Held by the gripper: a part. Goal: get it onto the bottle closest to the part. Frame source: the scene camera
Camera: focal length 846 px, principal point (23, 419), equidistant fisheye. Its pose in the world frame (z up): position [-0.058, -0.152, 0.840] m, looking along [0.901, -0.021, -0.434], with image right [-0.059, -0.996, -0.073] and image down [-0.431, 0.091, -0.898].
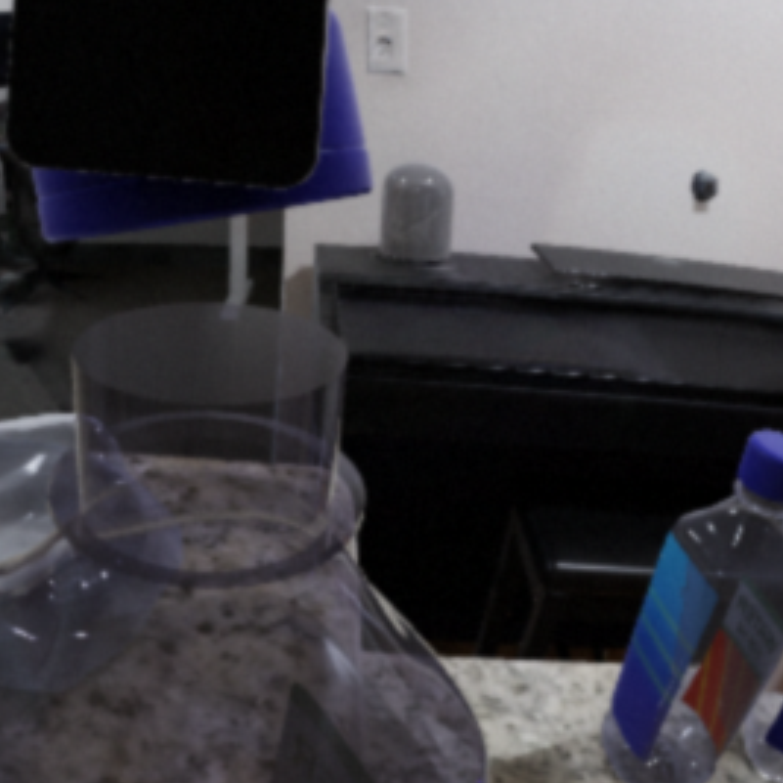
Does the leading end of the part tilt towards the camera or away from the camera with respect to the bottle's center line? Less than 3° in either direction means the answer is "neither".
Towards
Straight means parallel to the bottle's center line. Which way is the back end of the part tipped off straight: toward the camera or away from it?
The back end is tipped away from the camera.
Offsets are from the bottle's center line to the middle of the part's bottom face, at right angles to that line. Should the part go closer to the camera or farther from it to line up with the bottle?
Closer
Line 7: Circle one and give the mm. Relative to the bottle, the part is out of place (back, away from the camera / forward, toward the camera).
Back, away from the camera, 4.3 mm
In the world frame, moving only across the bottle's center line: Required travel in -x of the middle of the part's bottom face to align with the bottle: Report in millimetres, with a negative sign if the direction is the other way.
+4.1
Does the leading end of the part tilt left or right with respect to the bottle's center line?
Right
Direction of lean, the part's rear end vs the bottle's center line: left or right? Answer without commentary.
Left
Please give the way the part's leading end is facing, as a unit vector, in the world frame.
[-0.22, -0.11, -0.97]
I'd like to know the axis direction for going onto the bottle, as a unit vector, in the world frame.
[0.00, 0.00, -1.00]
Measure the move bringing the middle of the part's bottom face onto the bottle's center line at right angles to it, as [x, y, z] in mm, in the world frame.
[-4.1, 1.0, 0.0]
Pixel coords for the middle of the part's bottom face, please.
(209, 214)
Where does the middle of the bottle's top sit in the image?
(209, 345)
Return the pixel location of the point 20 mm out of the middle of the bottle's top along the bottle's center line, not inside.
(208, 126)
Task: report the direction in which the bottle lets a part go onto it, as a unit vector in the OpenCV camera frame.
[0.07, 0.90, 0.43]
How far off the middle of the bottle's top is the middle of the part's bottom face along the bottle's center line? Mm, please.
11.4 mm
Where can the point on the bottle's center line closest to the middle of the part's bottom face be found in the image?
(210, 224)
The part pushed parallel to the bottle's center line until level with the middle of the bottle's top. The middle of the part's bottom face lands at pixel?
(209, 329)
